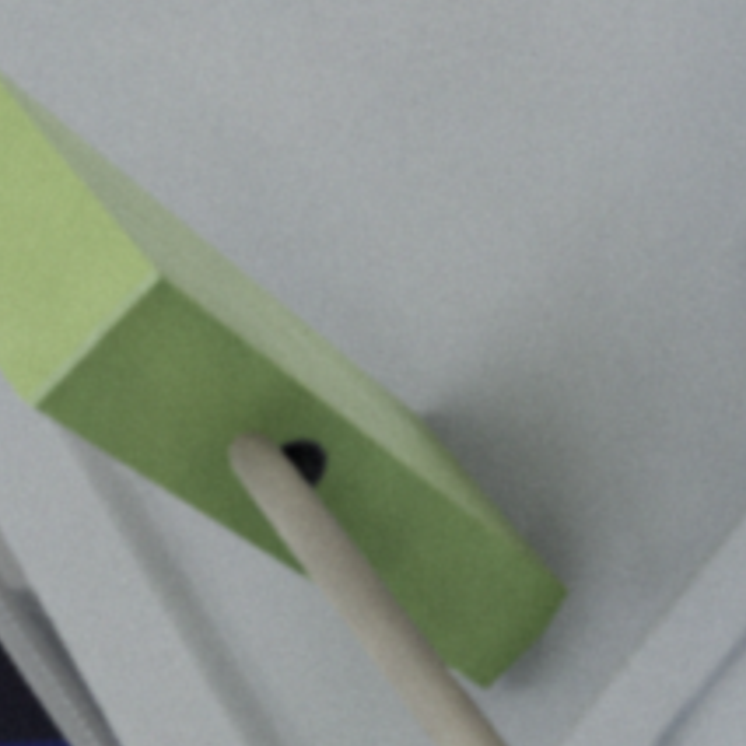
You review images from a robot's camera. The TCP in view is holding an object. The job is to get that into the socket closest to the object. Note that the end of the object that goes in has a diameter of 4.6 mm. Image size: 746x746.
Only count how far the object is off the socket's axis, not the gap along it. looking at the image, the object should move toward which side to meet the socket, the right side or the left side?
the right side
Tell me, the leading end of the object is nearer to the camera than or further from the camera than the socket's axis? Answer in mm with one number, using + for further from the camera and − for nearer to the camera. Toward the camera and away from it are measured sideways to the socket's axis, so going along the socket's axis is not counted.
-8
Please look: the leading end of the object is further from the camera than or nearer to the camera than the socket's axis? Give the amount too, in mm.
8 mm nearer
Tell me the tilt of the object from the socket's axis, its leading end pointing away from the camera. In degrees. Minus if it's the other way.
2
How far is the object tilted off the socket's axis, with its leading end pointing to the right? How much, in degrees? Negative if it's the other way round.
2
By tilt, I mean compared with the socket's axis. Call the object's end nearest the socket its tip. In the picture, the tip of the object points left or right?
right
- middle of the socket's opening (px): (292, 471)
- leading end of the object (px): (246, 446)
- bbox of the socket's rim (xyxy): [260, 443, 322, 498]
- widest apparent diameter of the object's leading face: 49 px
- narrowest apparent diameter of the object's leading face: 36 px
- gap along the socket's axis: 2 mm
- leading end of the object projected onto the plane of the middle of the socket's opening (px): (237, 435)
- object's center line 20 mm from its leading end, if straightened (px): (367, 593)
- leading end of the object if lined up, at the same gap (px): (300, 481)
